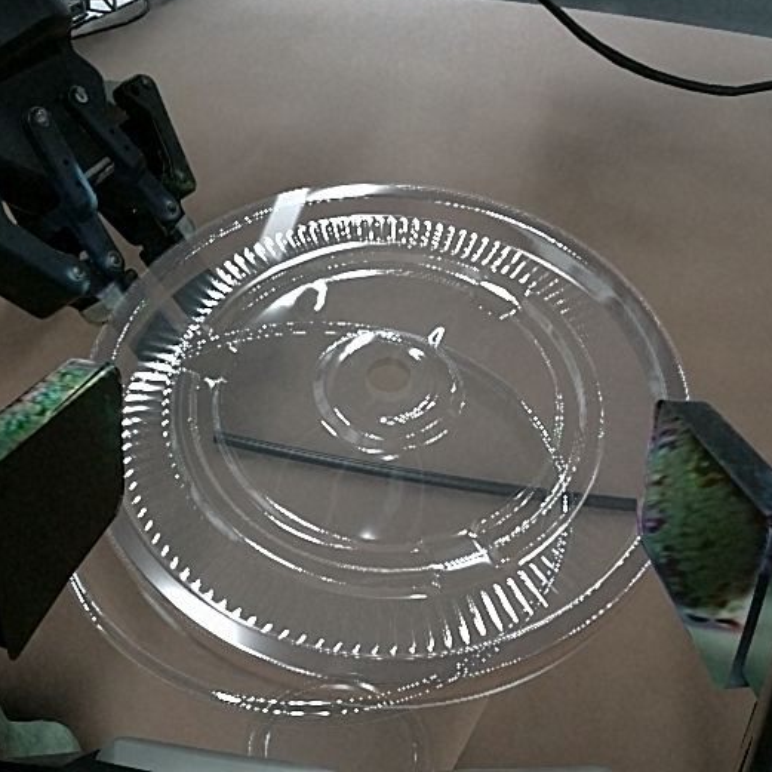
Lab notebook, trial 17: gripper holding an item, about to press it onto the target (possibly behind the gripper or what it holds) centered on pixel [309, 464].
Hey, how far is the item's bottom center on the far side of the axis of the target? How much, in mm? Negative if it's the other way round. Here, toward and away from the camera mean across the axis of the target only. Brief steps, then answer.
Bottom at (387, 415), target at (309, 464)
Gap along the axis ≈ 15.0 mm
Pushed straight on, it lands at (386, 474)
Its miss has a component of 11.2 px closer to the camera
Scale that way ≈ 3.95 px/mm
Offset = 11.2 / 3.95 = 2.8 mm
=> -2.8
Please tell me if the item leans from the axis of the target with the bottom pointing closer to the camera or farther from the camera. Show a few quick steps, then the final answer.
Bottom at (387, 415)
10 mm back along its center line: (388, 379)
If it were straight, that would be at (388, 370)
The difference has a component of 8.0 px closer to the camera
At about 4.0 px/mm, that's 8.0 / 4.0 = 2.0 mm
Its top leans asin(2.0 / 10) = 12° that way, so its bottom points farther from the camera
=> farther
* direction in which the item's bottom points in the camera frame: [-0.08, 0.77, 0.63]
